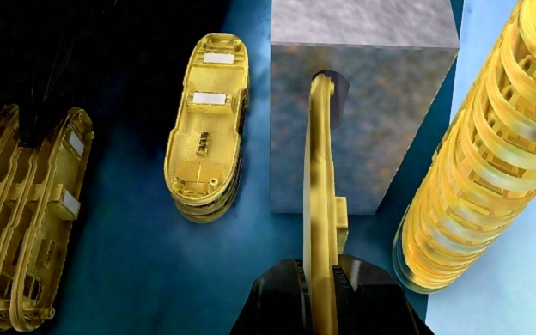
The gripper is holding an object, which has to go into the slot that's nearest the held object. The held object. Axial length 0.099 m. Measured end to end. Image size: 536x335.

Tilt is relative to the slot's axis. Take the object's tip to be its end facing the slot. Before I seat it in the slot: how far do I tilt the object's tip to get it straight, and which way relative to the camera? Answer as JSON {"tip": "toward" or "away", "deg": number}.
{"tip": "toward", "deg": 8.2}

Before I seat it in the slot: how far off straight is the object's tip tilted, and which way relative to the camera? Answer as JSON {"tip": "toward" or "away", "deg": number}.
{"tip": "away", "deg": 8.2}

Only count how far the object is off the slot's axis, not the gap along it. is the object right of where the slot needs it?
no

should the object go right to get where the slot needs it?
yes

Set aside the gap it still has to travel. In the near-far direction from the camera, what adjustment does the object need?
Move it farther from the camera.

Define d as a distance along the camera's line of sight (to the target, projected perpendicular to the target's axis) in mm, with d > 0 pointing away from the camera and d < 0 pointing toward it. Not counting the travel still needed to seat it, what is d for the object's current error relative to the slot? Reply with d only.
-10.0
